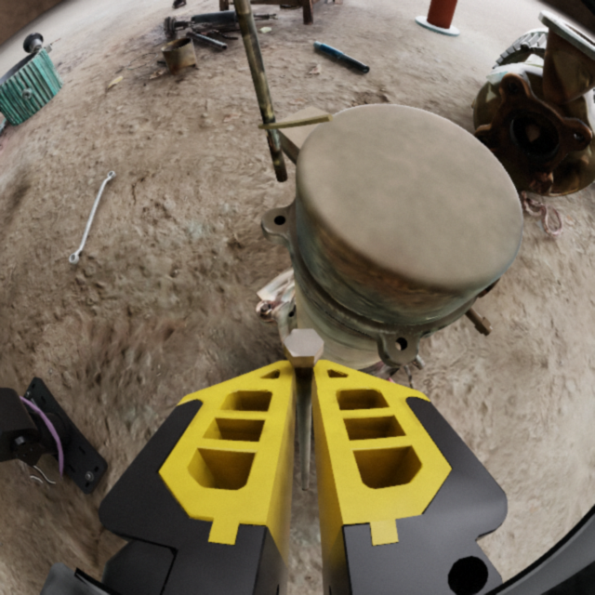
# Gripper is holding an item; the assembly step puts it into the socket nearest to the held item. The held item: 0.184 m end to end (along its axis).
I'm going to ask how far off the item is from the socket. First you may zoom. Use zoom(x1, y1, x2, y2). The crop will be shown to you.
zoom(210, 120, 360, 270)
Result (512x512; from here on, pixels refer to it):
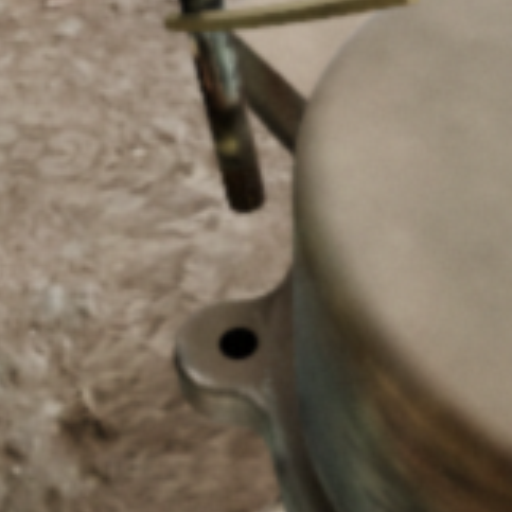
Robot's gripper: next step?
Tilt the item's tail end 5 degrees right and 11 degrees towards the camera, pivoting on its bottom. Move the item 3 mm left and 6 mm towards the camera. Then guide it straight in.
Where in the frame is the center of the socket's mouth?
[238, 343]
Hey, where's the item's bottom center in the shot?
[247, 203]
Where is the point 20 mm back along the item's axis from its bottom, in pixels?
[219, 78]
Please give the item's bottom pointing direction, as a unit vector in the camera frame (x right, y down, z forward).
[0.13, 0.50, 0.86]
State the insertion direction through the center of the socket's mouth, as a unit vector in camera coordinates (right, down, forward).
[0.02, 0.34, 0.94]
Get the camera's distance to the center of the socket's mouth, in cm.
15.6 cm
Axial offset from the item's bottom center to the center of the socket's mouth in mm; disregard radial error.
24 mm
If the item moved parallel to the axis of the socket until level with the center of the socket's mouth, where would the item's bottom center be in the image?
[257, 308]
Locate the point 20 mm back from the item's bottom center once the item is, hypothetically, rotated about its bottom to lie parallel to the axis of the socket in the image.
[237, 94]
